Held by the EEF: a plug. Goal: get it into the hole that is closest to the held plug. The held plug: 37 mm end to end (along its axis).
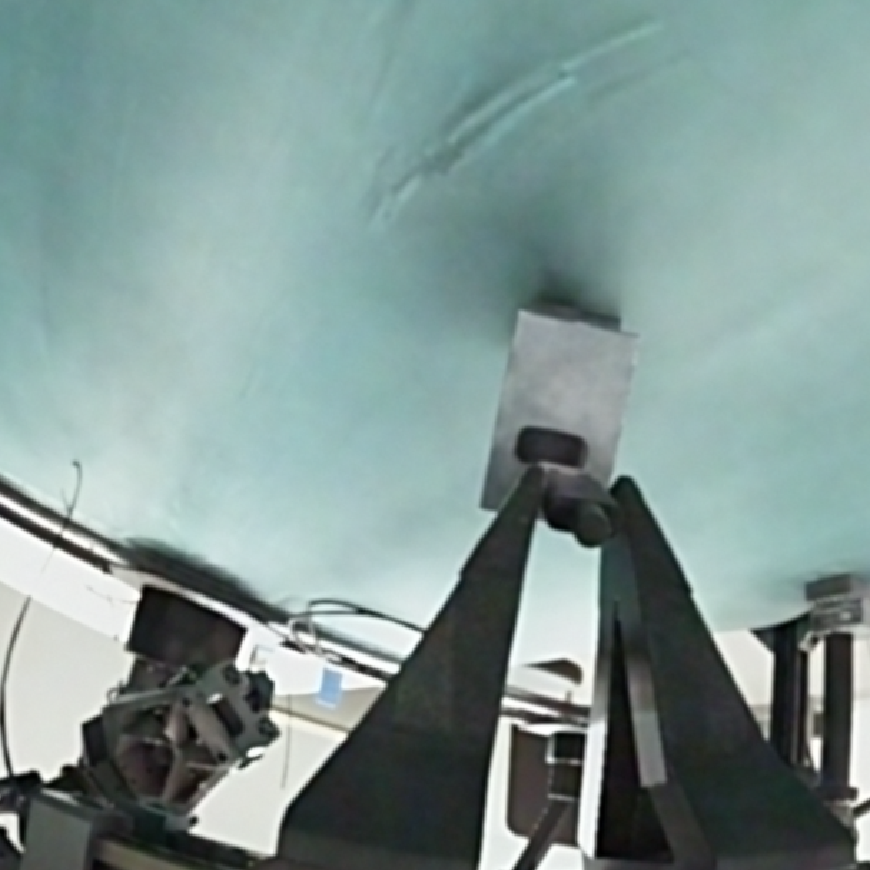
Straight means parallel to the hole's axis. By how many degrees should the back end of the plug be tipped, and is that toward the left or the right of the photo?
6°, toward the left.
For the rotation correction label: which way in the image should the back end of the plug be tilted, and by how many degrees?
Left, 6°
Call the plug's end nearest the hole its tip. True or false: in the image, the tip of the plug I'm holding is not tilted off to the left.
False
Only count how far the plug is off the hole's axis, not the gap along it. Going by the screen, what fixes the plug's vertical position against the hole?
Bring it higher
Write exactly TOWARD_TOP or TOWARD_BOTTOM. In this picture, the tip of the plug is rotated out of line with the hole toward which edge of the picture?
TOWARD_TOP
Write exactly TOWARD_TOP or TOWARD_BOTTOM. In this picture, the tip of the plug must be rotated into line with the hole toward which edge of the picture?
TOWARD_BOTTOM
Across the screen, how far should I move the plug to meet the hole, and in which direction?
2.5 mm to the left
